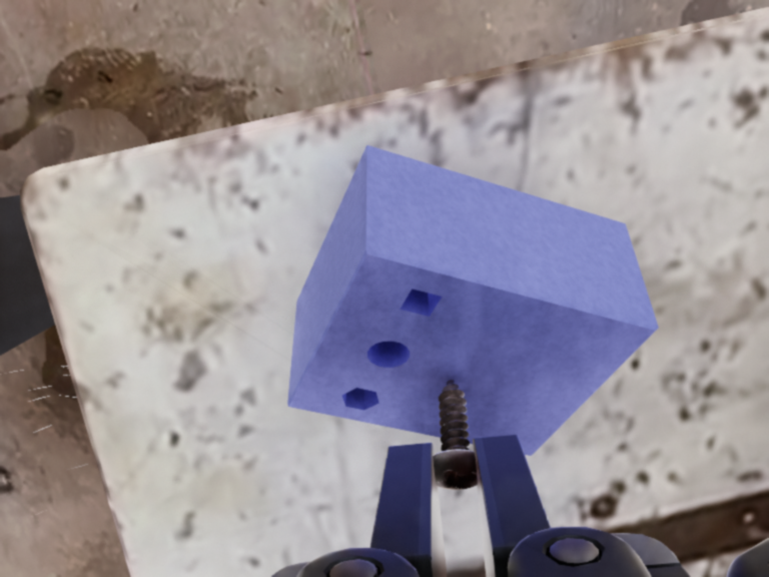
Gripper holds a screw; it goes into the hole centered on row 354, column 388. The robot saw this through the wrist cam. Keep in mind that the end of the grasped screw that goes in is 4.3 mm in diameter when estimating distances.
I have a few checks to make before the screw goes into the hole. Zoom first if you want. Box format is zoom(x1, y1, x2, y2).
zoom(320, 280, 560, 520)
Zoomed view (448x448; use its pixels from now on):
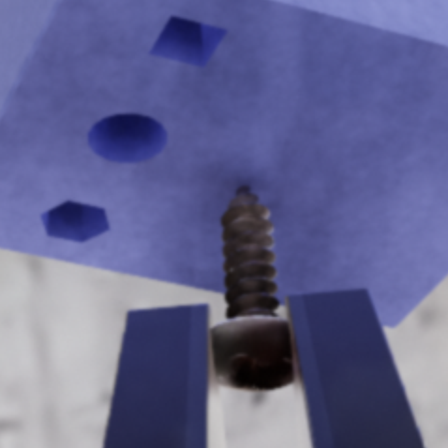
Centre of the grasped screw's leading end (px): (243, 189)
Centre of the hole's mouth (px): (127, 138)
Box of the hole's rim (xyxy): [87, 113, 167, 162]
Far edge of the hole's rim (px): (129, 163)
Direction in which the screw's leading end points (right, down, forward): [0.00, -0.77, 0.63]
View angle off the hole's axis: 52°
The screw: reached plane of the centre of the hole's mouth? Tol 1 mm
Yes
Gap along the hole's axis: 0 mm
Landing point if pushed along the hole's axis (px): (243, 187)
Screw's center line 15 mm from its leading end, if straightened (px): (256, 348)
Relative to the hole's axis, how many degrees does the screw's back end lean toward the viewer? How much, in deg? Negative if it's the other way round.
-3
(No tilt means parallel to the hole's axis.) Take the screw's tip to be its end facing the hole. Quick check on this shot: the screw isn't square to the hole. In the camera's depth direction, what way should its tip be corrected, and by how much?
Away from the camera, 3°
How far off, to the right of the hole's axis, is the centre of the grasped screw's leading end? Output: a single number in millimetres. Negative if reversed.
+9
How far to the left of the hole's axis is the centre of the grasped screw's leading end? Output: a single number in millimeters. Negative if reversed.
-9
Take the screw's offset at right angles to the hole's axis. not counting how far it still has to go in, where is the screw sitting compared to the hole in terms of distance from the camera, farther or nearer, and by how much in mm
farther, 7 mm
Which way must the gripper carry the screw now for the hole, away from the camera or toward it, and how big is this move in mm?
Toward the camera, 7 mm.
